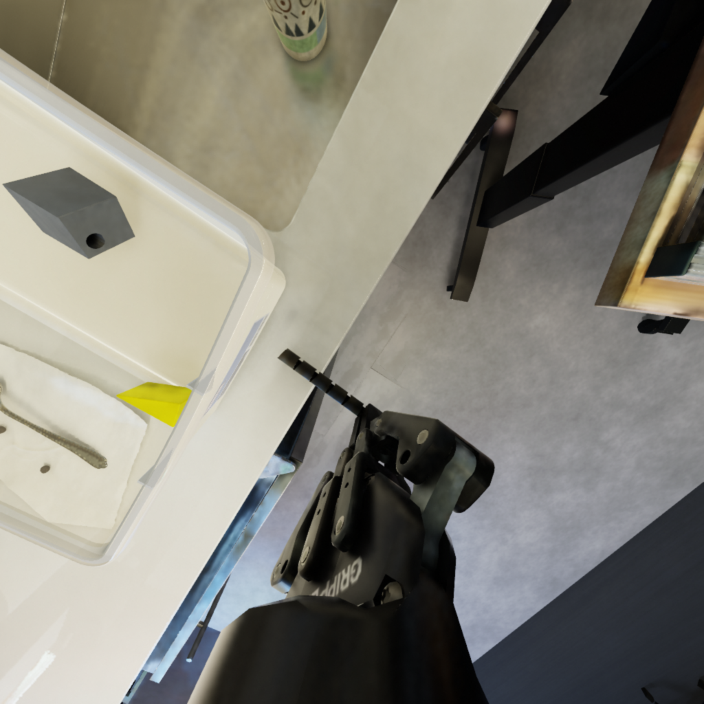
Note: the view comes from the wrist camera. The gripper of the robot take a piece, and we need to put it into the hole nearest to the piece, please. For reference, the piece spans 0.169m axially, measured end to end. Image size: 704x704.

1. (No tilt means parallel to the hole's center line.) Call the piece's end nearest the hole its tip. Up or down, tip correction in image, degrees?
Down 5°
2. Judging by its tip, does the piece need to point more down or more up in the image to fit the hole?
down
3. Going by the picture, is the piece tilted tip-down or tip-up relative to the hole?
tip-up
